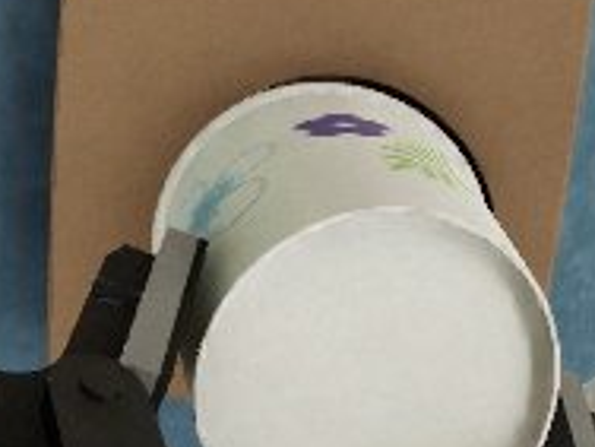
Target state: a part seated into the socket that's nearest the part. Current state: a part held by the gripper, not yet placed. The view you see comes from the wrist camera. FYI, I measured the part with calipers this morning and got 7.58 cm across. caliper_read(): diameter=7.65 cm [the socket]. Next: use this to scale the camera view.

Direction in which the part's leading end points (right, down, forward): [-0.09, -0.19, 0.98]
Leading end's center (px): (321, 249)
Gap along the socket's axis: 0.0151 m
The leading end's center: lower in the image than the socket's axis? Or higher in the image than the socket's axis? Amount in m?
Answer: 0.0002 m higher
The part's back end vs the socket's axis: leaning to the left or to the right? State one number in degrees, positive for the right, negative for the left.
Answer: 16
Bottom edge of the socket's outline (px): (332, 380)
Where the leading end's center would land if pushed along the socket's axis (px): (333, 231)
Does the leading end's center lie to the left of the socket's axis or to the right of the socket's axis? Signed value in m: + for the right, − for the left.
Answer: -0.0002
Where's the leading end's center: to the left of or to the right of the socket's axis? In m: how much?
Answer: 0.0002 m left
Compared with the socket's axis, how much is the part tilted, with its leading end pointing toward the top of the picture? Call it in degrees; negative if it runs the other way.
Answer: -2
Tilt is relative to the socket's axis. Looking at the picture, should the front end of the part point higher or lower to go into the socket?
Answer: higher
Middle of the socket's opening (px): (334, 232)
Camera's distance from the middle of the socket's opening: 23.2 cm
